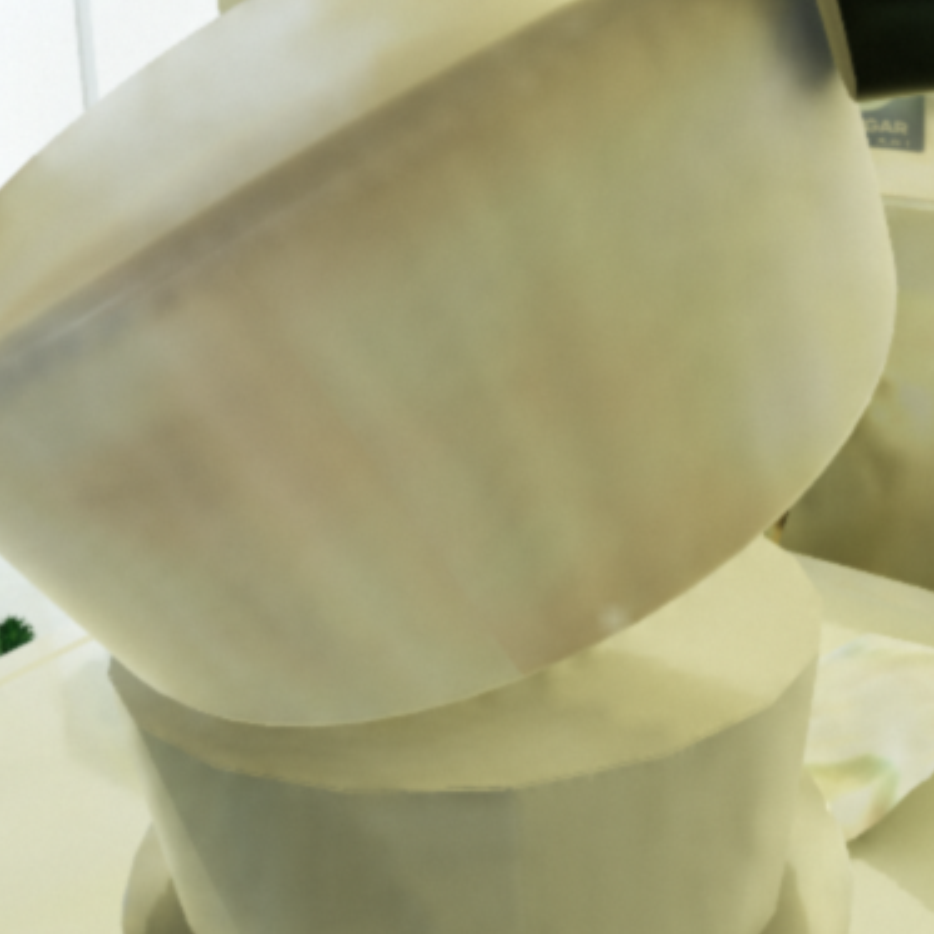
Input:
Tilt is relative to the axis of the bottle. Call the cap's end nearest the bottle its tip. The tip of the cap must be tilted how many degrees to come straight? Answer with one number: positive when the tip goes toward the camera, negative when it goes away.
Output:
+25°
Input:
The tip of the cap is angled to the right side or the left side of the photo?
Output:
It is angled to the right side.
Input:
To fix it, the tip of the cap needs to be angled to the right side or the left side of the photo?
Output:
It needs to be angled to the left side.
